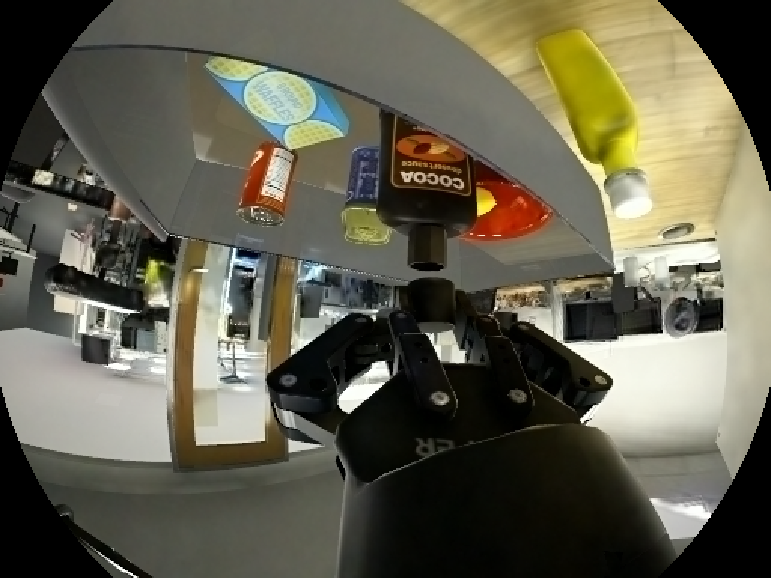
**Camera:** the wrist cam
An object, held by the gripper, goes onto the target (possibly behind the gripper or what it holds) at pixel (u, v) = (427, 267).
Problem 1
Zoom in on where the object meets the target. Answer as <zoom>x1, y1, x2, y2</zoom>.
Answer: <zoom>380, 220, 540, 380</zoom>
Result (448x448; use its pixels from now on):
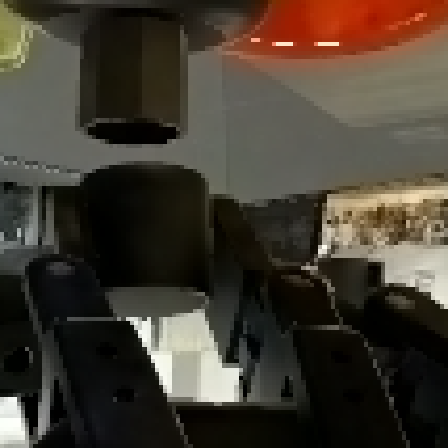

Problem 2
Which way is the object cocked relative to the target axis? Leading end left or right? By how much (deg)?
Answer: Left, 2°

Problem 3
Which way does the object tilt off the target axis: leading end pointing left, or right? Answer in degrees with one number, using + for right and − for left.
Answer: -2

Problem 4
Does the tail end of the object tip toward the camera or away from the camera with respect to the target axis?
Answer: Toward

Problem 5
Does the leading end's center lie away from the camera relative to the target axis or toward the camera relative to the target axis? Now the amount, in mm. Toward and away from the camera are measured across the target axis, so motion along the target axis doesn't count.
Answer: Unclear from this view: somewhere between 2.0 mm toward and 13.0 mm away. I'd look again from closer, or from another side.

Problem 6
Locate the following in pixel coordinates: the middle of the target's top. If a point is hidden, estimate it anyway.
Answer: (133, 133)

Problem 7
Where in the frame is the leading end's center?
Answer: (142, 188)

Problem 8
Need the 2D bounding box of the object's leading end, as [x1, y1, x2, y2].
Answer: [76, 160, 209, 212]

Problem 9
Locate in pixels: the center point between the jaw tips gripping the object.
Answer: (136, 230)

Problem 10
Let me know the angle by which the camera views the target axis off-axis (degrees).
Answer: 75°

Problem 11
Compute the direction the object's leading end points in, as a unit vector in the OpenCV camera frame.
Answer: [0.06, -0.93, 0.36]

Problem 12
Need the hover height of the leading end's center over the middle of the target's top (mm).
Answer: 11.8 mm

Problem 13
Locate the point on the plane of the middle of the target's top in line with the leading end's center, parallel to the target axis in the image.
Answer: (144, 136)

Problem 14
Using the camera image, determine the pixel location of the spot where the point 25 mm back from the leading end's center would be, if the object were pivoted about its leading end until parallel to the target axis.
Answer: (138, 301)
